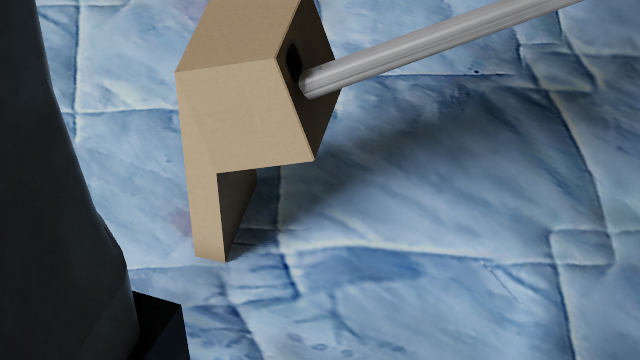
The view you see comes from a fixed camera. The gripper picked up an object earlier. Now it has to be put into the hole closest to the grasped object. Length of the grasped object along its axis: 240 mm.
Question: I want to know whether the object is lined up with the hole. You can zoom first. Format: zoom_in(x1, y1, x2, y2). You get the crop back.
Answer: zoom_in(250, 20, 390, 160)
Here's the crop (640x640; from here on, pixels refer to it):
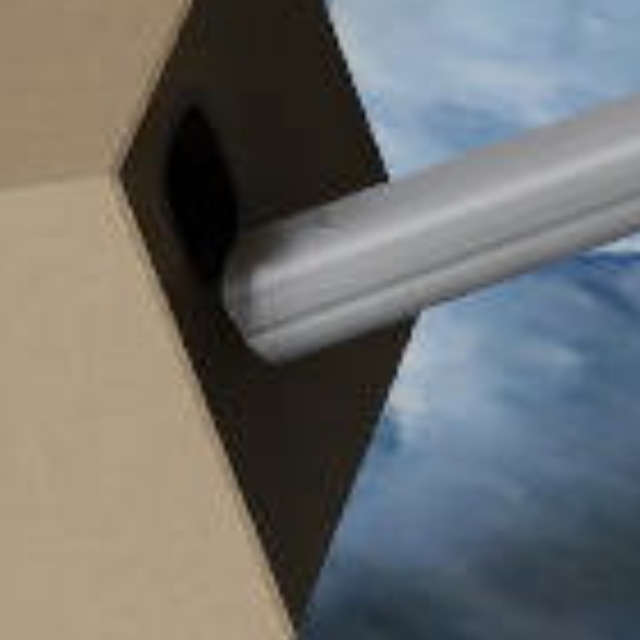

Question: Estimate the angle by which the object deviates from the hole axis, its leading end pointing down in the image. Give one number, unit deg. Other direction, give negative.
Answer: 11

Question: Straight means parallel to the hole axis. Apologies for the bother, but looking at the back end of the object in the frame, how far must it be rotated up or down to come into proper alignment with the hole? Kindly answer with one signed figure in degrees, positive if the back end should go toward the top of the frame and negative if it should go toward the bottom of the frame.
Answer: -11°

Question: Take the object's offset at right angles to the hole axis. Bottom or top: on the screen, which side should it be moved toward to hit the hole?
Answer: top

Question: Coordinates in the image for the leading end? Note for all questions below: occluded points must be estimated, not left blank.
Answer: (248, 303)

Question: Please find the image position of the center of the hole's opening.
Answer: (201, 195)

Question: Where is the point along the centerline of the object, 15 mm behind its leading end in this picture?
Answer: (457, 227)

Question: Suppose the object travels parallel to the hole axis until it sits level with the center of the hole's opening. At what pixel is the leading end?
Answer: (226, 306)

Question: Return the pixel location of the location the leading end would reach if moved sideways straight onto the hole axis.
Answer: (223, 192)
